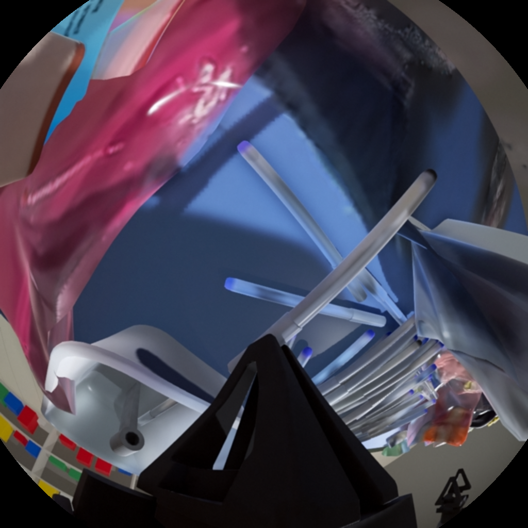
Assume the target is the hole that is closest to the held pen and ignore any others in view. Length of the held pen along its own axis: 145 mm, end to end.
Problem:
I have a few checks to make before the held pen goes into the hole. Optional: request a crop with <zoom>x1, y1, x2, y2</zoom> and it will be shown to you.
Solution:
<zoom>40, 240, 290, 490</zoom>
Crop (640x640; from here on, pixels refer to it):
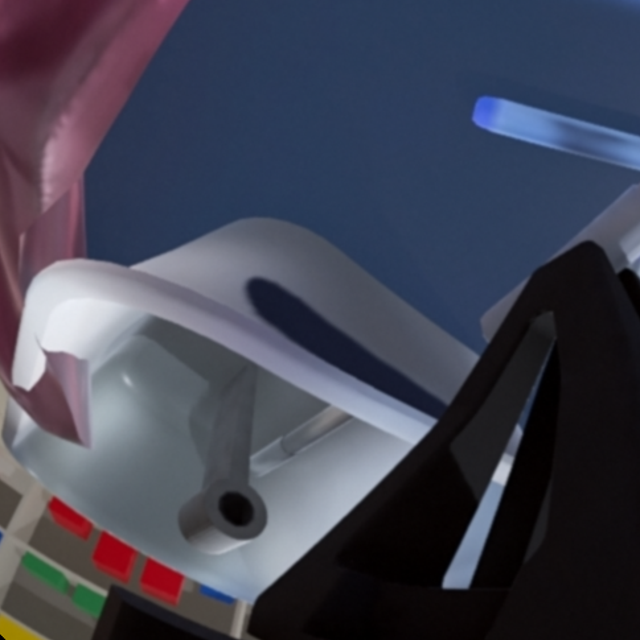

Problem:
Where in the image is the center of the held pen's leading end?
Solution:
(495, 337)

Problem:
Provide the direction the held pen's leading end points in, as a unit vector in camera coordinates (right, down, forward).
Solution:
[-0.70, 0.70, 0.14]

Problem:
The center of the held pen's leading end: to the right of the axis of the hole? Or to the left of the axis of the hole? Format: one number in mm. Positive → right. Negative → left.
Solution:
2.2

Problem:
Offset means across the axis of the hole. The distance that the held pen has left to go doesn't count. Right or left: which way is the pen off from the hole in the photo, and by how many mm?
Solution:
Right, 2.2 mm

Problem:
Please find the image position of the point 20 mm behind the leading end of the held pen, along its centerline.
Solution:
(565, 281)

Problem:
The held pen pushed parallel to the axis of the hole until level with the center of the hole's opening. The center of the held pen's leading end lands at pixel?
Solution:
(247, 503)

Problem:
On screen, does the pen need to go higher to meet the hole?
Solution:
No

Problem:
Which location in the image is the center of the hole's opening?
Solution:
(236, 508)
